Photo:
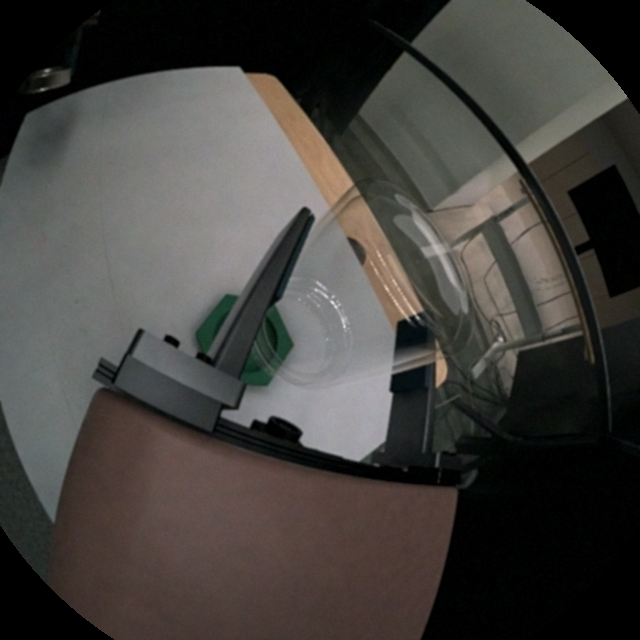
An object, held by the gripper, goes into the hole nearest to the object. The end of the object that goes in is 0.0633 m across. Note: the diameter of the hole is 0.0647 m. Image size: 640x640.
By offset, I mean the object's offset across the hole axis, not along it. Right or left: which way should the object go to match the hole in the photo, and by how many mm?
Left, 16.1 mm
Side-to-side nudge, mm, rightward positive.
-16.1 mm
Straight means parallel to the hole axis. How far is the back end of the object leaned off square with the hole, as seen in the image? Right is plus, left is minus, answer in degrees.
12°
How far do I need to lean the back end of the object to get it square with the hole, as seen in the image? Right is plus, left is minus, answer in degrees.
-12°
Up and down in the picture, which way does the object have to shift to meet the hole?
Up
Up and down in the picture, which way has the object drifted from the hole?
Down
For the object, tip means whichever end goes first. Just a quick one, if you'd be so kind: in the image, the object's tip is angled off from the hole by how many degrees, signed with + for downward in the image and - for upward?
+8°
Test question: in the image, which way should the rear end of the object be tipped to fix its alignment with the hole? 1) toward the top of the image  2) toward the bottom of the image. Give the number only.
2
